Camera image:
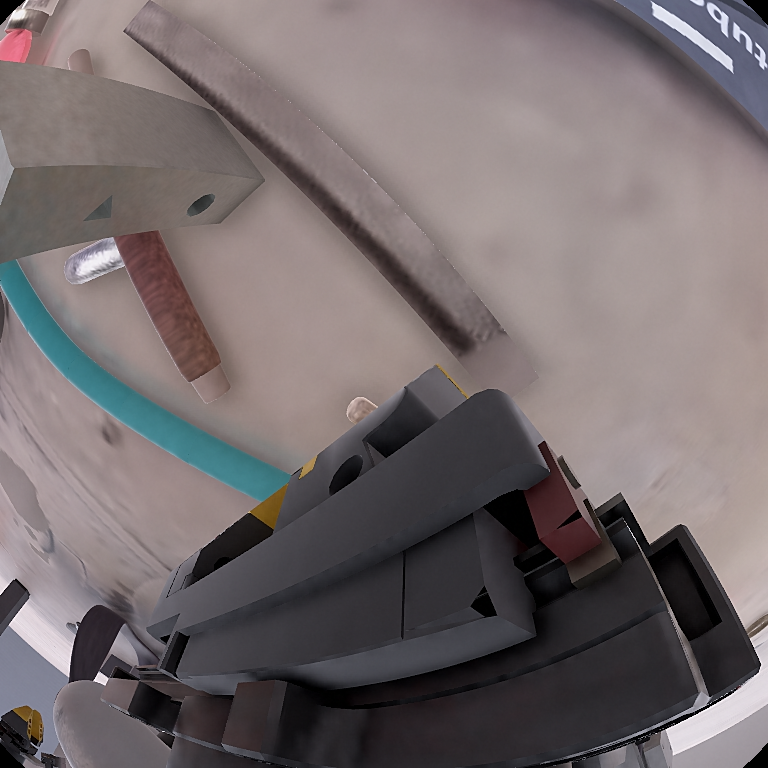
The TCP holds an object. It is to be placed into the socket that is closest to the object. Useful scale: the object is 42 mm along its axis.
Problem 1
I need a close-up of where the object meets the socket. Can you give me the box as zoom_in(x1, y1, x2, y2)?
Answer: zoom_in(130, 130, 470, 470)
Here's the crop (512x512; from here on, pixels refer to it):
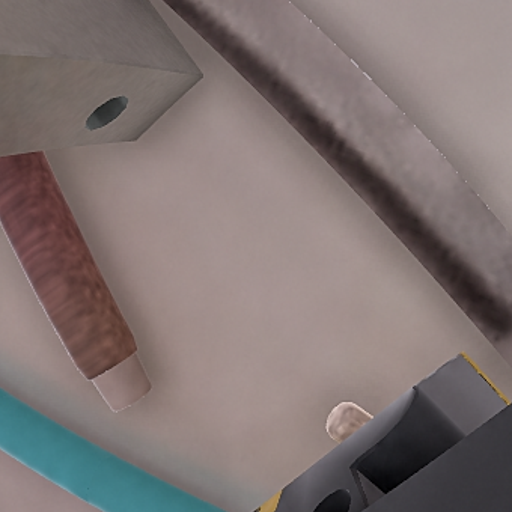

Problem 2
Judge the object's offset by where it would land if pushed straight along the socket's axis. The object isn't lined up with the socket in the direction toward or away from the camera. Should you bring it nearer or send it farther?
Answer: Nearer

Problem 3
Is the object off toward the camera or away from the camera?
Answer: away from the camera

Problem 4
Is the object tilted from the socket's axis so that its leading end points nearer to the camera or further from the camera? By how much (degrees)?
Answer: nearer, 16 degrees

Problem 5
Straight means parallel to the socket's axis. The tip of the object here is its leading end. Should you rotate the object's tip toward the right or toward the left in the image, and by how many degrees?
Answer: Toward the right, 17°
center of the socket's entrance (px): [106, 113]
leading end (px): [336, 416]
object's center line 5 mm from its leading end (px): [355, 428]
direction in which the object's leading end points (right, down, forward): [-0.68, -0.50, -0.54]
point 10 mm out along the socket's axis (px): [133, 152]
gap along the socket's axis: 73.0 mm
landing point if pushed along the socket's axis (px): [116, 110]
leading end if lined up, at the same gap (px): [330, 424]
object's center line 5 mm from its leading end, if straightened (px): [351, 436]
